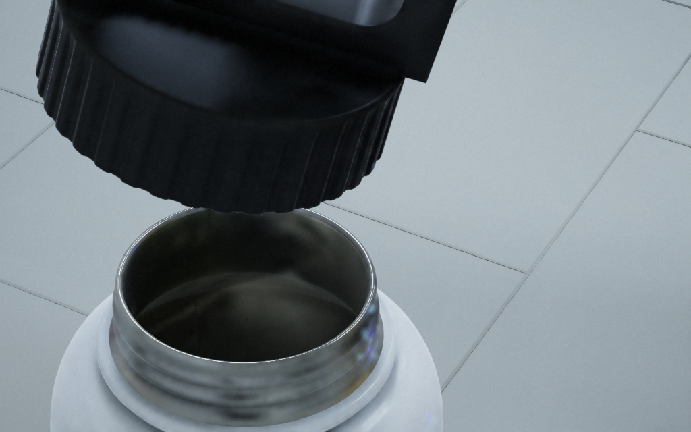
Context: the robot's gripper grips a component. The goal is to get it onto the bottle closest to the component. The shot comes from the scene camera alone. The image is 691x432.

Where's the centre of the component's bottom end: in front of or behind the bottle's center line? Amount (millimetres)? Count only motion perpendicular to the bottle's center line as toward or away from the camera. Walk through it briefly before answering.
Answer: Lower end at x=212, y=98, bottle at x=246, y=277
Gap along the axis ≈ 56.9 mm
Pushed straight on, it lands at x=217, y=319
Its miss has a component of 42.1 px toward the viewer
Scale that way ≈ 3.02 px/mm
Offset = 42.1 / 3.02 = 13.9 mm
Final answer: in front, 13.9 mm
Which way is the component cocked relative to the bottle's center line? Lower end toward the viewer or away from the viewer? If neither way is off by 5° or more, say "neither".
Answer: neither
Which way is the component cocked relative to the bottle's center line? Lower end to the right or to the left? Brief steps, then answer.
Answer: Lower end at x=212, y=98
20 mm back along its center line: x=234, y=15
If it were straight, that would be at x=210, y=11
The difference has a component of 23.5 px to the right
At about 5.33 px/mm, that's 23.5 / 5.33 = 4.4 mm
Its upper end leans asin(4.4 / 20) = 13° that way, so its lower end points to the left
Final answer: left
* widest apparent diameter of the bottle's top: 263 px
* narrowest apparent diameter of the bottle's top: 169 px
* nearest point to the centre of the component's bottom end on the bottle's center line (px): x=244, y=58
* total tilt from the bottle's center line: 13°
